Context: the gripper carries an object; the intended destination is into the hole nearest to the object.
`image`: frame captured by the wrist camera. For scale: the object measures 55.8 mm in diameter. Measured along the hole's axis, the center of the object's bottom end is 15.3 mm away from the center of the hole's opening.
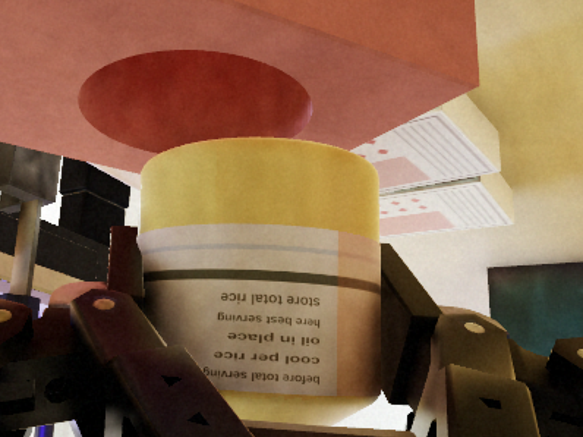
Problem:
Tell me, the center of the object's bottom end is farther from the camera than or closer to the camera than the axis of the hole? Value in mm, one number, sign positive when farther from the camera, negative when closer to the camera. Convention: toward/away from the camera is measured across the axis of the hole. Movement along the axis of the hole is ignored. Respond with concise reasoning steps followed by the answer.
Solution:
Leading end at (256, 167), hole at (193, 112)
Gap along the axis ≈ 15.3 mm
Pushed straight in, it lands at (258, 108)
Its miss has a component of 5.0 px closer to the camera
Scale that way ≈ 1.86 px/mm
Offset = 5.0 / 1.86 = 2.7 mm
Final answer: -2.7
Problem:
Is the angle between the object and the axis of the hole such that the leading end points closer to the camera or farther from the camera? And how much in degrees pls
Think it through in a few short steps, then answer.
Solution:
If it were straight, the object would be seen about 68° from end-on
It's seen about 75° from end-on
Its back end leans 75 - 68 = 7° farther from the camera, so its leading end points closer to the camera
Final answer: 7 degrees closer
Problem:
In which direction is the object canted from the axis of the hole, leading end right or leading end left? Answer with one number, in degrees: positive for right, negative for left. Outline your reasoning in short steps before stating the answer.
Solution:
Leading end at (256, 167)
50 mm back along its center line: (250, 381)
If it were straight, that would be at (248, 380)
The difference has a component of 3.0 px right
At about 4.57 px/mm, that's 3.0 / 4.57 = 0.7 mm
Its back end leans asin(0.7 / 50) = 1° that way, so its leading end points left
Final answer: -1
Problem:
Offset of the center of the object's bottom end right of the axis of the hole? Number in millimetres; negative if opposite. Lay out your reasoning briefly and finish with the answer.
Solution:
Leading end at (256, 167), hole at (193, 112)
Gap along the axis ≈ 15.3 mm
Pushed straight in, it lands at (258, 108)
Its miss has a component of 65.0 px right
Scale that way ≈ 4.08 px/mm
Offset = 65.0 / 4.08 = 15.9 mm
Final answer: +15.9
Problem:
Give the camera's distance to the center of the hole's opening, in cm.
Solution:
17.5 cm
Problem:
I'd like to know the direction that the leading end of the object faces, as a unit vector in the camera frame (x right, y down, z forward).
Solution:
[0.06, -0.99, 0.15]
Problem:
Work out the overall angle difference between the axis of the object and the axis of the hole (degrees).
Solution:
7
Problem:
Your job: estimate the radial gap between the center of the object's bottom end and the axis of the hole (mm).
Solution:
16.2
